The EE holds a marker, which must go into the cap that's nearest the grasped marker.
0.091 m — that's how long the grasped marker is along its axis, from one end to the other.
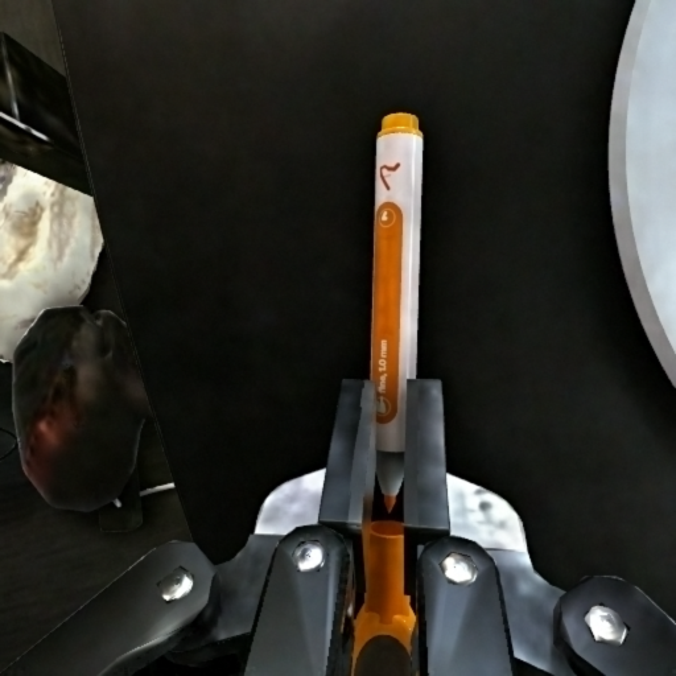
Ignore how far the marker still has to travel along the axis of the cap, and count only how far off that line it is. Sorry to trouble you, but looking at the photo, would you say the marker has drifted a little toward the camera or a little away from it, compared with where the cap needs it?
away
